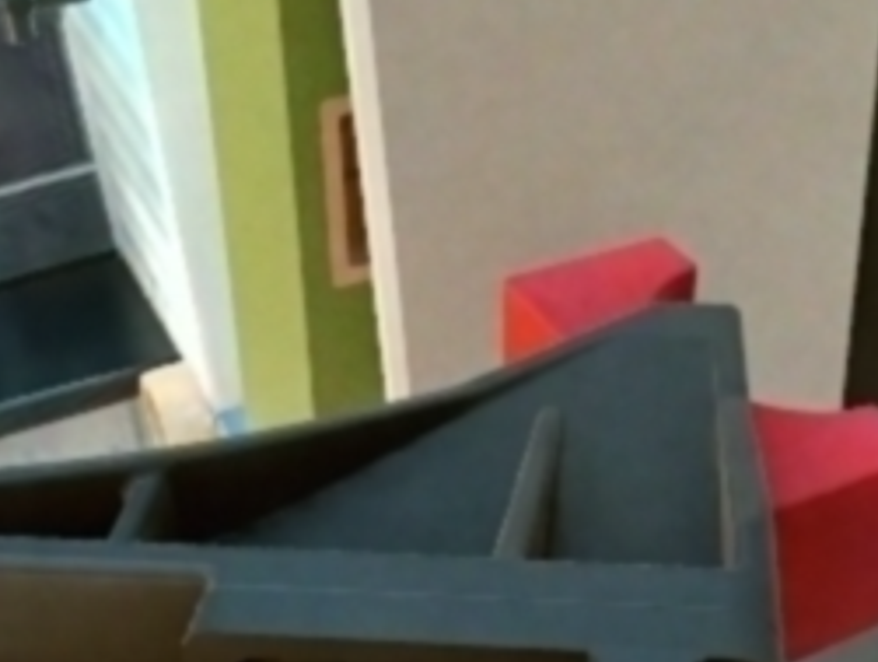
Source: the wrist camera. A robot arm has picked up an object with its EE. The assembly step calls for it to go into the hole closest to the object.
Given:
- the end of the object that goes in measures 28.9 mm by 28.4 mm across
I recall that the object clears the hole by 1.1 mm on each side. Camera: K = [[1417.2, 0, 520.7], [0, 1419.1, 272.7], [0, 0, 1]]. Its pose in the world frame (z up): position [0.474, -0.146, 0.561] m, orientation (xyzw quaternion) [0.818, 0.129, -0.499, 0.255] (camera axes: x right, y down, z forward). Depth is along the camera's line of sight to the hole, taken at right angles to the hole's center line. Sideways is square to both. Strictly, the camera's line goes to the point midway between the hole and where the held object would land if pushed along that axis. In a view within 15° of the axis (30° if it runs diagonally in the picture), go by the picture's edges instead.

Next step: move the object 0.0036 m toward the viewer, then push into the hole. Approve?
Yes. It's already straight, so go ahead.
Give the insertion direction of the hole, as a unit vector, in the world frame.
[-1.00, 0.00, 0.00]
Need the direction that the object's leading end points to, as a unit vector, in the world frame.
[-1.00, 0.00, 0.01]
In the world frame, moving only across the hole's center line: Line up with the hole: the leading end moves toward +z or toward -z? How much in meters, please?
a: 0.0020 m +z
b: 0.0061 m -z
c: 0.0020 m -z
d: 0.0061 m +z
a
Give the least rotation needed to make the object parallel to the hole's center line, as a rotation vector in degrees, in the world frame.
[0, 0, 0]
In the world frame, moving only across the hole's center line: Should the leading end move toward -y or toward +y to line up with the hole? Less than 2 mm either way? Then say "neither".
+y
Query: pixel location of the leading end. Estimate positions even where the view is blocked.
(579, 333)
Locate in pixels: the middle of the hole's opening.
(421, 176)
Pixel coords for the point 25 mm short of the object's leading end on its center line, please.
(667, 420)
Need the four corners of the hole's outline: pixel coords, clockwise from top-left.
(338, 115), (496, 82), (496, 231), (348, 269)
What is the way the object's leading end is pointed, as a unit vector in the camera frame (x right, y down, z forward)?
[-0.47, -0.46, 0.75]
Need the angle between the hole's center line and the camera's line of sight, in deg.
36
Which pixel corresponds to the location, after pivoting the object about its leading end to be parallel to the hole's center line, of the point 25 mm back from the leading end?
(667, 421)
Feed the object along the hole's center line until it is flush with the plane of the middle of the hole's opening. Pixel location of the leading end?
(433, 187)
